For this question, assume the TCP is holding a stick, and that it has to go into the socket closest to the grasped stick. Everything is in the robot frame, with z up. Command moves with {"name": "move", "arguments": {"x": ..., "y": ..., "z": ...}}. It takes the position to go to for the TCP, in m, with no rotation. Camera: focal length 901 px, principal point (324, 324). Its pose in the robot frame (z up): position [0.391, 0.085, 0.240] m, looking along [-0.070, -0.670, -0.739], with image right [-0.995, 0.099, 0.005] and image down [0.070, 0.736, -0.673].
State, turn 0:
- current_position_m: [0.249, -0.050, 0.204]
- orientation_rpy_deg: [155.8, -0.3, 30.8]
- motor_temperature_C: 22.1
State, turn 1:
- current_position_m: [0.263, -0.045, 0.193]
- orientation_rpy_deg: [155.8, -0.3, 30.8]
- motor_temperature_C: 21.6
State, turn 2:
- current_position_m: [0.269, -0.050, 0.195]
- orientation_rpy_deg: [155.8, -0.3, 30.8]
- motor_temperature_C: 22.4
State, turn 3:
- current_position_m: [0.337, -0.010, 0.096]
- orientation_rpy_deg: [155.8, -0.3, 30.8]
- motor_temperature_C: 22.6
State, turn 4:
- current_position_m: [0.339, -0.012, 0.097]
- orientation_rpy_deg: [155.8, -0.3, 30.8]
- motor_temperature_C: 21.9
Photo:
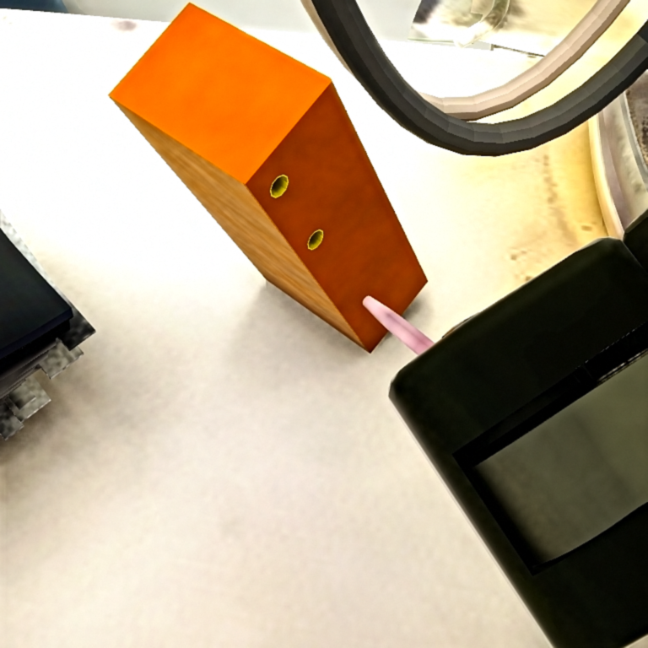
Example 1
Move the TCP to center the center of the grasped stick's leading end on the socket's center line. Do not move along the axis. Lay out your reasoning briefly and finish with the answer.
Now at [0.339, -0.012, 0.097]
Move by [-0.004, -0.004, 0.001]
x: 0.339 - 0.004 = 0.335
y: -0.012 - 0.004 = -0.016
z: 0.097 + 0.001 = 0.098
Answer: {"name": "move", "arguments": {"x": 0.335, "y": -0.016, "z": 0.098}}
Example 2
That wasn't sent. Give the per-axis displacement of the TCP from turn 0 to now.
[0.090, 0.038, -0.107]
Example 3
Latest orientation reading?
[155.8, -0.3, 30.8]
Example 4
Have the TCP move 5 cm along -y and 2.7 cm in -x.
{"name": "move", "arguments": {"x": 0.312, "y": -0.062, "z": 0.097}}
